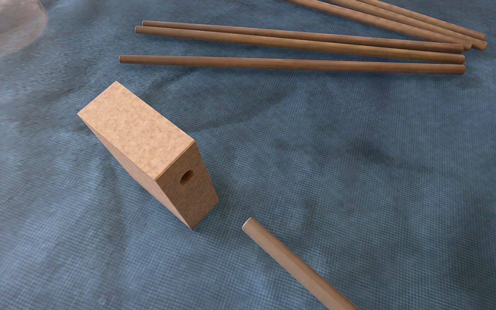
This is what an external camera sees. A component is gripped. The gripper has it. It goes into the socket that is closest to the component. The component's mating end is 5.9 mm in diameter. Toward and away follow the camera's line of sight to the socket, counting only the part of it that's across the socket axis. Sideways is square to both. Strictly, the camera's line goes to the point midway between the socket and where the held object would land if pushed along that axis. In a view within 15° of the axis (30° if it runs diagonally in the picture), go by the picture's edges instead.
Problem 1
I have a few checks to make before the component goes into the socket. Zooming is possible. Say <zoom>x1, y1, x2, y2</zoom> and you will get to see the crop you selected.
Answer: <zoom>130, 90, 320, 280</zoom>
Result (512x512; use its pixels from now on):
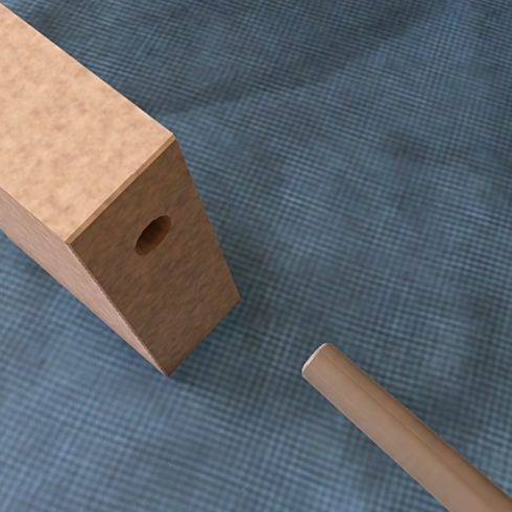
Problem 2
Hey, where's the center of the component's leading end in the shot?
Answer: x=313, y=356
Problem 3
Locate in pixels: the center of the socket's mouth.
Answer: x=153, y=235
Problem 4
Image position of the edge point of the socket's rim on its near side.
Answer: x=144, y=228
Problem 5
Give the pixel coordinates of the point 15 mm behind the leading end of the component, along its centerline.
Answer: x=410, y=443
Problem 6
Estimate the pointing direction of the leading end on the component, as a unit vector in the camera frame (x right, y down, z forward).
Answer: [-0.75, -0.62, 0.24]
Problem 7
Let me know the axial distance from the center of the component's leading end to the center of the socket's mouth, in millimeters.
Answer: 29.3 mm
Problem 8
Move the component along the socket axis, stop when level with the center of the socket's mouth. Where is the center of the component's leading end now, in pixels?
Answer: x=141, y=217
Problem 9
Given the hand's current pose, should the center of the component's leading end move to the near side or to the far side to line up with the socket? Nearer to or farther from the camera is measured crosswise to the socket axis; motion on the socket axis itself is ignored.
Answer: Far side
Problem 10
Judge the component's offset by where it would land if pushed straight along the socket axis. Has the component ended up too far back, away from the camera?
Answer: No
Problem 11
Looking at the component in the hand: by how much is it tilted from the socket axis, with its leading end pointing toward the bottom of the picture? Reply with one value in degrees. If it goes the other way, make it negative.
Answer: -2
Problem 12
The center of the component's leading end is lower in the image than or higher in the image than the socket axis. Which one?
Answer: Higher
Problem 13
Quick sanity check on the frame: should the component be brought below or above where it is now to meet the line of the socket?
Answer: Below
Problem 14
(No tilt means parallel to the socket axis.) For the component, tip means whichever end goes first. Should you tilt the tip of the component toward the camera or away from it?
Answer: away
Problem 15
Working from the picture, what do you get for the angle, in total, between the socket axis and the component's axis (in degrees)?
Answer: 7°
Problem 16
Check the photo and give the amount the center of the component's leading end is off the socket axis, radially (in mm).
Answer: 6.4 mm
